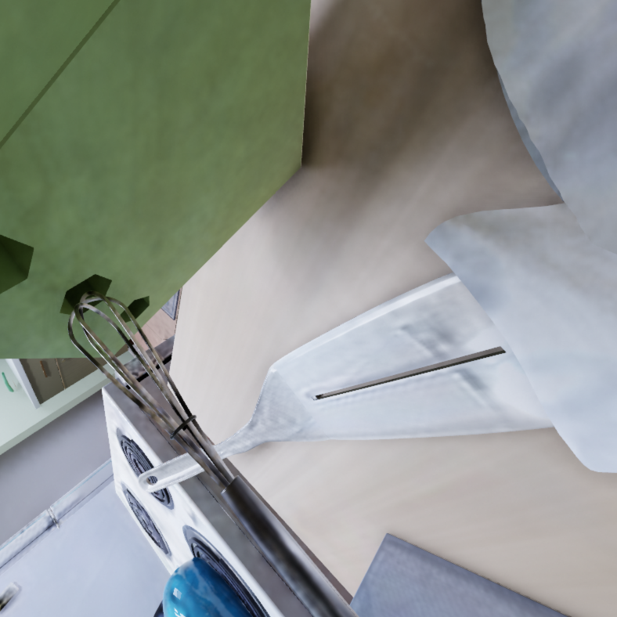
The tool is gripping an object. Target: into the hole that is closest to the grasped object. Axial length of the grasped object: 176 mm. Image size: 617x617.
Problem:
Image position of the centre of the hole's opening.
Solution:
(86, 296)
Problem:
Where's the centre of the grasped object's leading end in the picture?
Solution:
(80, 300)
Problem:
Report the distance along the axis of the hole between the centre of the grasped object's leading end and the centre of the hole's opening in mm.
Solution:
3 mm
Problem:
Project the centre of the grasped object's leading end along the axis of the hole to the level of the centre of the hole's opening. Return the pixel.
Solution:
(75, 292)
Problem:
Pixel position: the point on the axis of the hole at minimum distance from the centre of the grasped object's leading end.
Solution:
(92, 303)
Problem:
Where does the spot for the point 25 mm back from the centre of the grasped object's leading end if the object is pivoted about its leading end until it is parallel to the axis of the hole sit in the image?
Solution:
(128, 362)
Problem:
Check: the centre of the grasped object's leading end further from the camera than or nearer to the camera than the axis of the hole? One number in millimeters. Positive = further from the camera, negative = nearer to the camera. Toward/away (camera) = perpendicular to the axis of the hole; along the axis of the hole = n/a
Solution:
-6
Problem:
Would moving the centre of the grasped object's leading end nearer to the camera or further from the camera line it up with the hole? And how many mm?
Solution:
6 mm further
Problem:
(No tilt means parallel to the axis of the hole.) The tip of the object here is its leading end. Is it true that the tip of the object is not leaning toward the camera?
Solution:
Yes
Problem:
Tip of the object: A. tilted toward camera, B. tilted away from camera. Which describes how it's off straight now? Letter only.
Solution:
B
